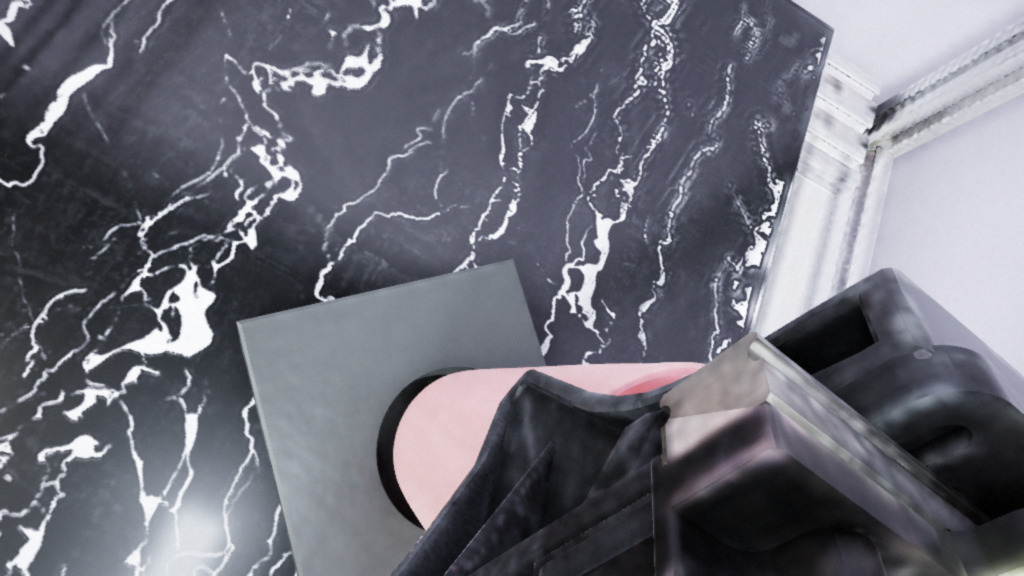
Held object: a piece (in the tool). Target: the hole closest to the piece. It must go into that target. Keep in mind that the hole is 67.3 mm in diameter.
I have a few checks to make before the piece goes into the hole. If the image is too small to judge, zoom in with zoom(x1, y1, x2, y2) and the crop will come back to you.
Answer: zoom(270, 246, 600, 576)
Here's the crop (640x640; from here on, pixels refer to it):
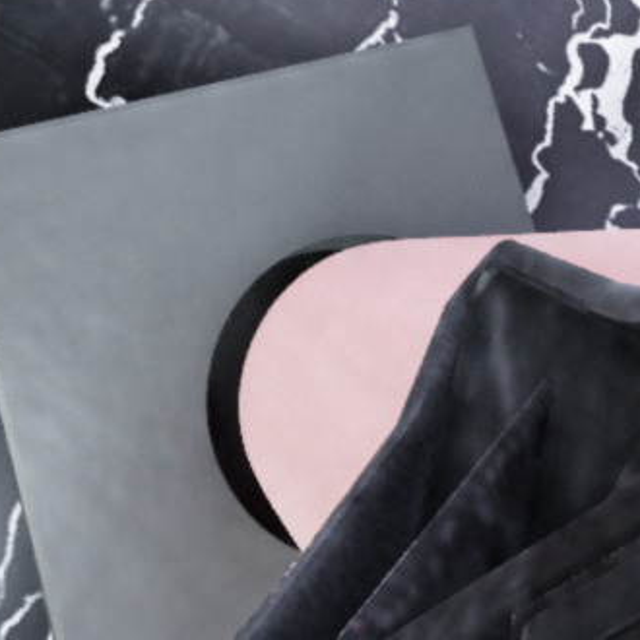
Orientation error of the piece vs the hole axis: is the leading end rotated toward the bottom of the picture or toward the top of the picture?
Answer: up
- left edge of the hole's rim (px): (206, 392)
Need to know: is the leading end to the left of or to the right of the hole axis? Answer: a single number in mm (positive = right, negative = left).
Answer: 0.2
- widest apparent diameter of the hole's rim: 331 px
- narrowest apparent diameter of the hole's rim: 312 px
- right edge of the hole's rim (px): (519, 396)
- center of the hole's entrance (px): (368, 394)
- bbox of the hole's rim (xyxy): [206, 234, 519, 563]
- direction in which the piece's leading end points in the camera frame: [-0.43, 0.01, 0.90]
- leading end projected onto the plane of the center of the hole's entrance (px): (369, 392)
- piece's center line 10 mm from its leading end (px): (401, 400)
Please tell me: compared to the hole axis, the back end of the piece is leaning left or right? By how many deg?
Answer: 7° right
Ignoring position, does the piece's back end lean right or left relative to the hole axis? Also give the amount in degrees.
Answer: 7° right
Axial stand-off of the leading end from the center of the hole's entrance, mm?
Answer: Unclear from nearly end-on: probably 3 to 34 mm. A look from the side would help.
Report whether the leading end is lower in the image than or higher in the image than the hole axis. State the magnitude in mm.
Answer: 0.5 mm higher
